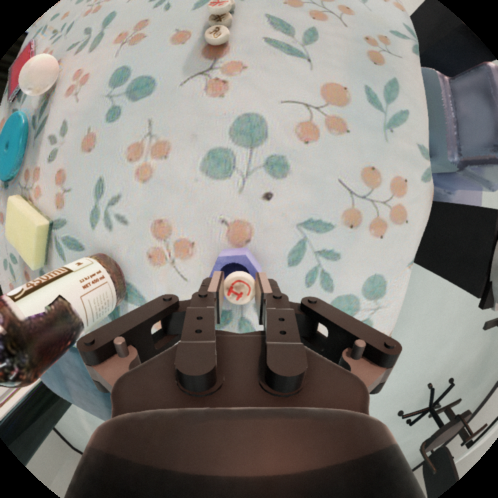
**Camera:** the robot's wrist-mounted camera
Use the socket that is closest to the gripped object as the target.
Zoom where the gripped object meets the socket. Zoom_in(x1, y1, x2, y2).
zoom_in(190, 230, 290, 330)
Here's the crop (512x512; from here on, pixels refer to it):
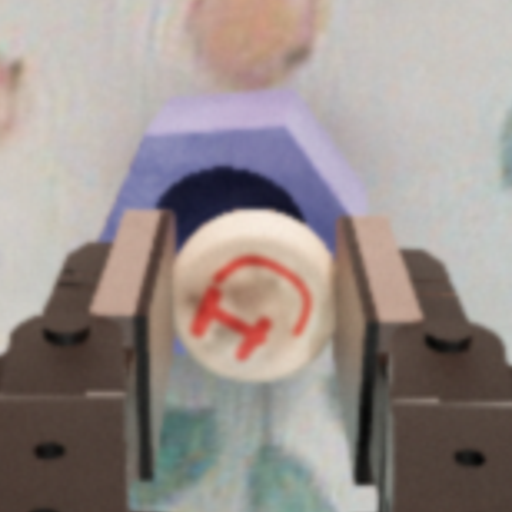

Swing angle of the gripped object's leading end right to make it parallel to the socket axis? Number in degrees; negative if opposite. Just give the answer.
4
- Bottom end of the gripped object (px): [254, 282]
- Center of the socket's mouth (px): [227, 245]
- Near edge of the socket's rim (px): [247, 170]
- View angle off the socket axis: 23°
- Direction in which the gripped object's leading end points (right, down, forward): [-0.03, -0.24, 0.97]
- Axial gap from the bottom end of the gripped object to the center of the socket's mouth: 12.5 mm
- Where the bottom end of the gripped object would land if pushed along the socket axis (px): [262, 250]
